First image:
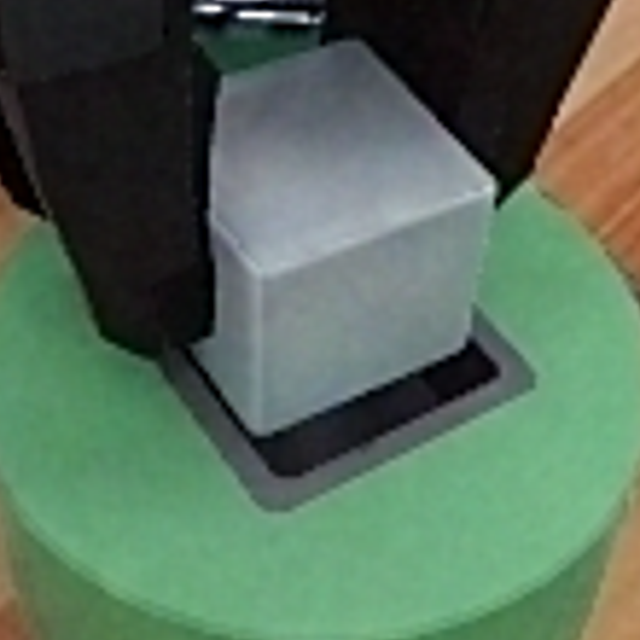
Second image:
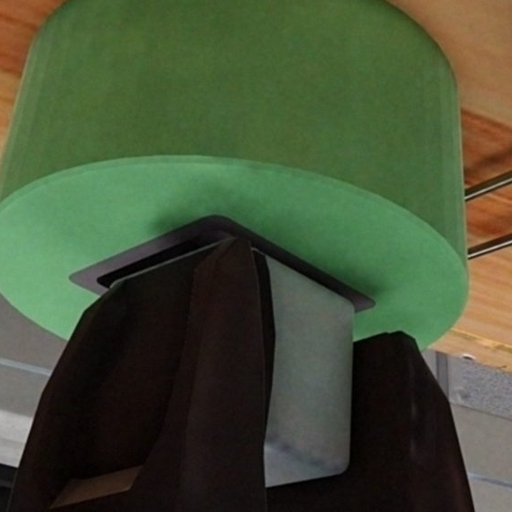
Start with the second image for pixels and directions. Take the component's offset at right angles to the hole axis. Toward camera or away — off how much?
3.0 mm toward the camera.
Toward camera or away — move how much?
3.0 mm away from the camera.
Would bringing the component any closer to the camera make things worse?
Yes
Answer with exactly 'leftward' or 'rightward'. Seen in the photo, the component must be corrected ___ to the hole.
leftward
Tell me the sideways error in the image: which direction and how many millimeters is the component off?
Right, 1.6 mm
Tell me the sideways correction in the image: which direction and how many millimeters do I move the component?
Left, 1.6 mm
